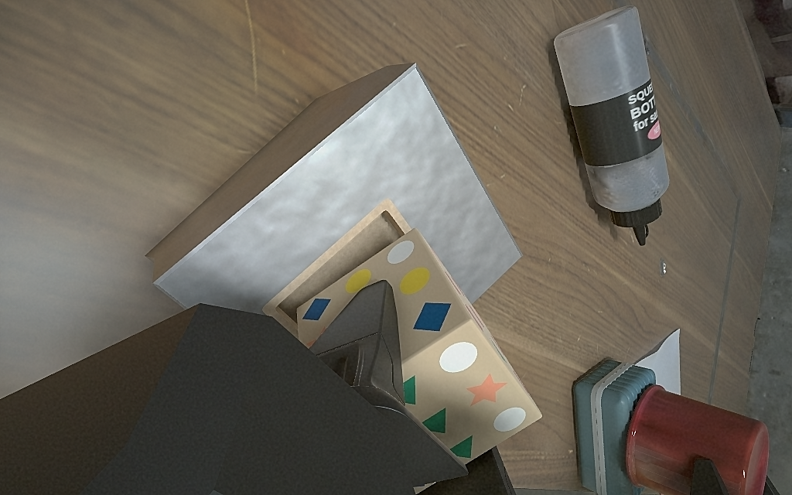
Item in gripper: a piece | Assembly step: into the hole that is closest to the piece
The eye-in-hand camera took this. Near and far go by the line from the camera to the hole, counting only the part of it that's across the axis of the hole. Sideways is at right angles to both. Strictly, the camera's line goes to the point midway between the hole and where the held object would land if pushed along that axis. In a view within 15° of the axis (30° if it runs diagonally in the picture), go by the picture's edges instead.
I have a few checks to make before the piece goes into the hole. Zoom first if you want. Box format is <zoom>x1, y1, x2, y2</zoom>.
<zoom>210, 110, 560, 460</zoom>
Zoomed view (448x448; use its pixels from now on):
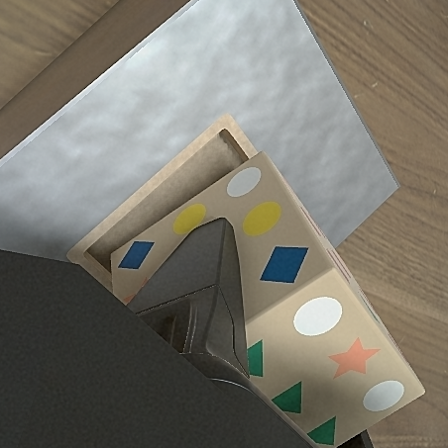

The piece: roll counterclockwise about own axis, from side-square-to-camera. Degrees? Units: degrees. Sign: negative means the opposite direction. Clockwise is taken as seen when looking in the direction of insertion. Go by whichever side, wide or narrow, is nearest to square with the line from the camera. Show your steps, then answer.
Across its leading end, its midline runs from (163, 304) to (306, 209)
Square to the camera, that would run from (151, 288) to (314, 226)
So it's rolled about 16° counterclockwise
Final answer: 16

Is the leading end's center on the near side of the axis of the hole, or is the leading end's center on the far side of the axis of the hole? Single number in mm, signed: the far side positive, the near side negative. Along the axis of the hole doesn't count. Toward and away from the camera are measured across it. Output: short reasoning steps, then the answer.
Leading end at (233, 257), hole at (207, 247)
Gap along the axis ≈ 8.0 mm
Pushed straight in, it lands at (223, 247)
Its miss has a component of 11.3 px to the far side
Scale that way ≈ 2.44 px/mm
Offset = 11.3 / 2.44 = 4.6 mm
Final answer: 4.6

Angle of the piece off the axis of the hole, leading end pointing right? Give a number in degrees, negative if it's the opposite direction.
15

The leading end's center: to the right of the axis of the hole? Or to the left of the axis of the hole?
Right

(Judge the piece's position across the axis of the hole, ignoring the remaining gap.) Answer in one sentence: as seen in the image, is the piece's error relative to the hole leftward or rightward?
Its error is rightward.
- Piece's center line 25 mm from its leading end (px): (253, 310)
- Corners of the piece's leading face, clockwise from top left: (108, 253), (262, 147), (343, 261), (210, 347)
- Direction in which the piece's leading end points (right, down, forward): [-0.23, -0.48, 0.84]
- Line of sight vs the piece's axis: 40°
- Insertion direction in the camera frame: [-0.44, -0.31, 0.85]
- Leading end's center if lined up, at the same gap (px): (217, 257)
